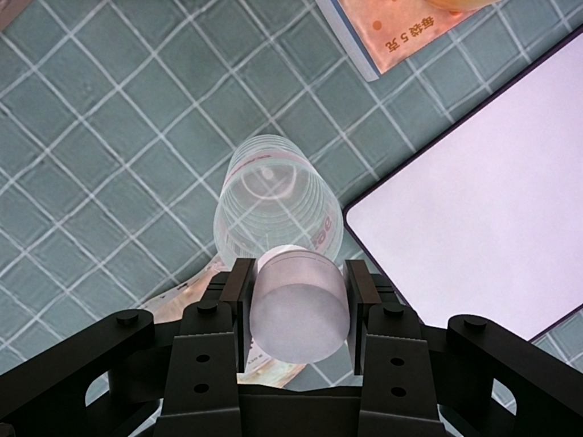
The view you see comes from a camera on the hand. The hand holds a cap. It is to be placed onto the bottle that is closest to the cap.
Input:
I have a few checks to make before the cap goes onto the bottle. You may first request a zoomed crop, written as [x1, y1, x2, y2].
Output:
[200, 200, 370, 370]
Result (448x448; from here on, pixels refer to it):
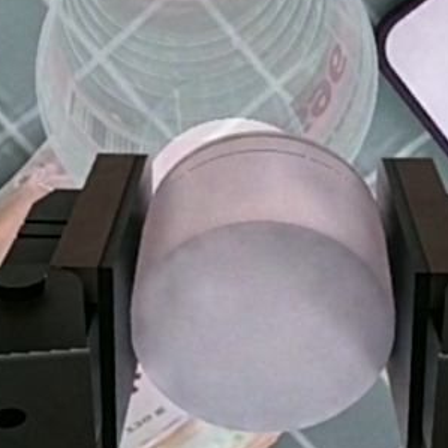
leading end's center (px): (263, 233)
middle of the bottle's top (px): (232, 205)
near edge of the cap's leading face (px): (239, 131)
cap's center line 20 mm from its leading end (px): (262, 328)
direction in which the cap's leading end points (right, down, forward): [0.02, -0.41, 0.91]
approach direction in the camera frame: [-0.08, -0.28, 0.96]
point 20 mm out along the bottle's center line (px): (244, 269)
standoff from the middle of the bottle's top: 13 mm
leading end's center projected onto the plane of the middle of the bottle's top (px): (253, 193)
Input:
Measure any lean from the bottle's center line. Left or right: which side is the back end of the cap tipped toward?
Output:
Left
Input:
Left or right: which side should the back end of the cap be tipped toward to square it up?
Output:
Right
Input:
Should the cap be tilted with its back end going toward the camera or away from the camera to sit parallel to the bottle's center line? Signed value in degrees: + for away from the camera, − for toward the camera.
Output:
-7
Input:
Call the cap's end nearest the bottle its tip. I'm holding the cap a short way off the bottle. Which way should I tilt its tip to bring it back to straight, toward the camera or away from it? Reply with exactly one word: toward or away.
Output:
away
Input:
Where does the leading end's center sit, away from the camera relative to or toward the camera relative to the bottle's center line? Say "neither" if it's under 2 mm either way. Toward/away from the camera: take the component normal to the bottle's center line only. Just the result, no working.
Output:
neither
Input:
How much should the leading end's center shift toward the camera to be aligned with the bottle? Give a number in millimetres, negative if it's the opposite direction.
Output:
-1
